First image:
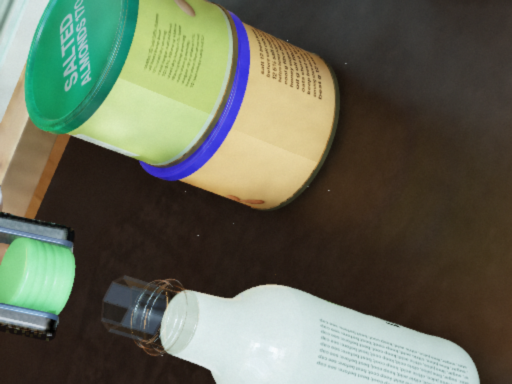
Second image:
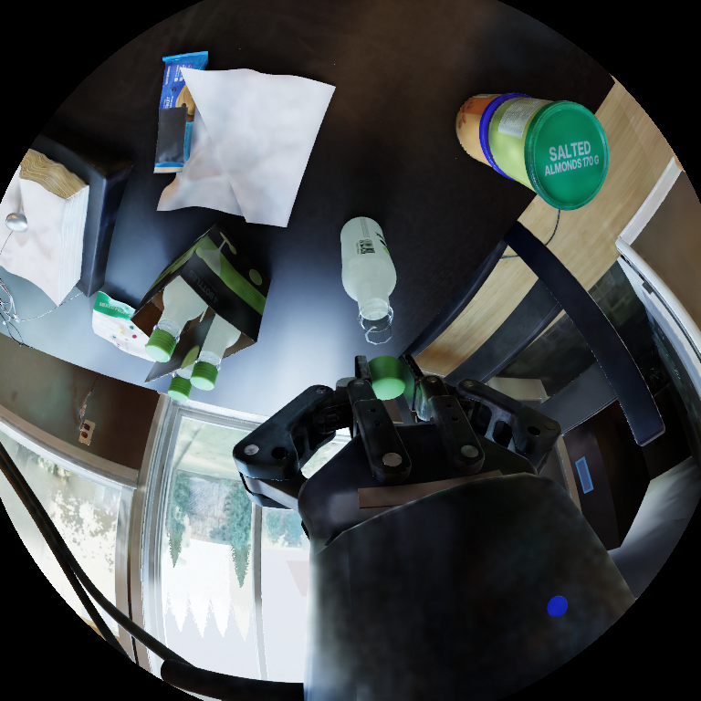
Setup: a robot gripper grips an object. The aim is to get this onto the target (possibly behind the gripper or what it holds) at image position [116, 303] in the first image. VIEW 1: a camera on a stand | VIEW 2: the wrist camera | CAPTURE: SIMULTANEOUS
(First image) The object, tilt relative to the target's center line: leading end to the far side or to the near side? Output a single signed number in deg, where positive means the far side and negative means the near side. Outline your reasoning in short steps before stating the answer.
If it were straight, the object would be seen about 62° from end-on
It's seen about 67° from end-on
Its back end leans 67 - 62 = 5° to the far side, so its leading end points to the near side
Answer: -5
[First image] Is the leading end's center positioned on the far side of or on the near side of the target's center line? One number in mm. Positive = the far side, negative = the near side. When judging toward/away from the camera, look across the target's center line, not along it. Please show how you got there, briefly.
The first image: leading end at [58, 283], target at [116, 303]
The second image: leading end at [383, 368], target at [379, 335]
Let g be the gap along the axis, d the offset away from the first image's camera, and s the offset downward in the first image
s ≈ -0.7 mm
In the first image it looks 20.8 mm out along the axis: 0.86 g + 0.51 d = 20.8
In the second image it looks 21.8 mm out along the axis: 0.75 g - 0.61 d - 0.24 s = 21.8
Solving: g = 26.1 mm, d = -3.3 mm
Answer: -3.3
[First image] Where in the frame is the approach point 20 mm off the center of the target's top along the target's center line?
[68, 288]
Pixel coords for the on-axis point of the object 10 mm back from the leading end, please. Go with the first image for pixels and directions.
[31, 276]
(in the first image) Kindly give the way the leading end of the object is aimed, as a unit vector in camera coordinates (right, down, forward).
[0.83, 0.27, 0.48]
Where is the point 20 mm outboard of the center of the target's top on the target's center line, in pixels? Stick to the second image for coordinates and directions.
[382, 357]
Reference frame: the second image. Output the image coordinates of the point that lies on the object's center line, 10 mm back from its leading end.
[385, 380]
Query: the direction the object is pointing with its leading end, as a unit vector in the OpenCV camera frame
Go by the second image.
[-0.04, -0.72, 0.70]
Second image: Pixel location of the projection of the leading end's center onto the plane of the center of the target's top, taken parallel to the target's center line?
[378, 338]
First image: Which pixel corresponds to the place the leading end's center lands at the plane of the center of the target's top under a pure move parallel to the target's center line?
[121, 302]
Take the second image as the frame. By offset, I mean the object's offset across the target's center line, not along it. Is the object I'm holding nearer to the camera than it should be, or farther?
It's farther than it should be.
